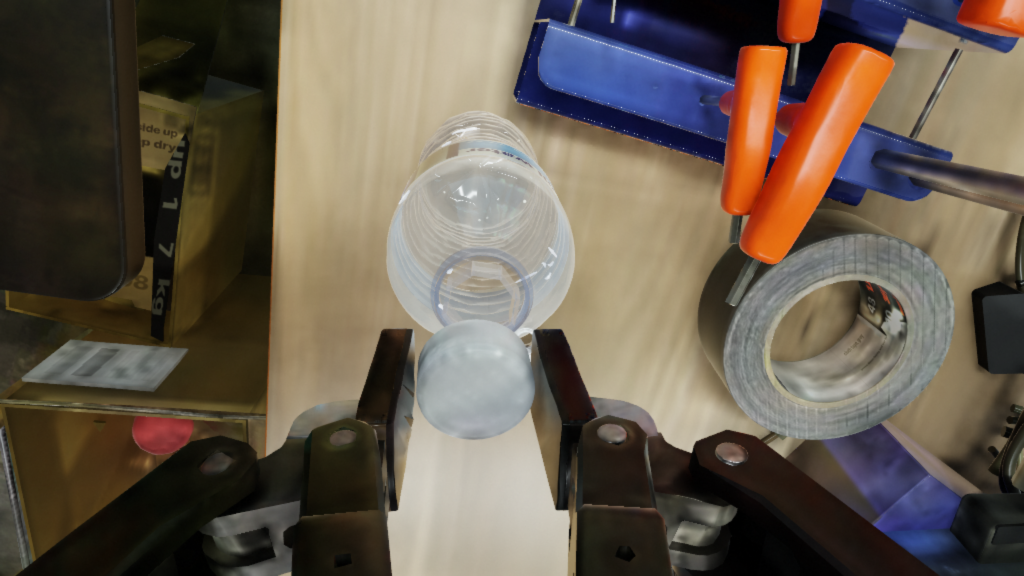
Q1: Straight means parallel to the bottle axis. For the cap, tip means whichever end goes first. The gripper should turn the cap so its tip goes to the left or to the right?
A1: So the tip goes to the right.
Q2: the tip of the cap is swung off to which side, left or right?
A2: left
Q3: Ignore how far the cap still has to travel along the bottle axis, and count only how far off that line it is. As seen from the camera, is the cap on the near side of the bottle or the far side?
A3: far
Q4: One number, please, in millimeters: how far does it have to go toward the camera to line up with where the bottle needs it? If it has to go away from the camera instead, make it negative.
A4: +2 mm
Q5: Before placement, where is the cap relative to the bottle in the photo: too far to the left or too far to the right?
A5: It's too far to the left.
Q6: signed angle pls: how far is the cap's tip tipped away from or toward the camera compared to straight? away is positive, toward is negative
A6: -8°
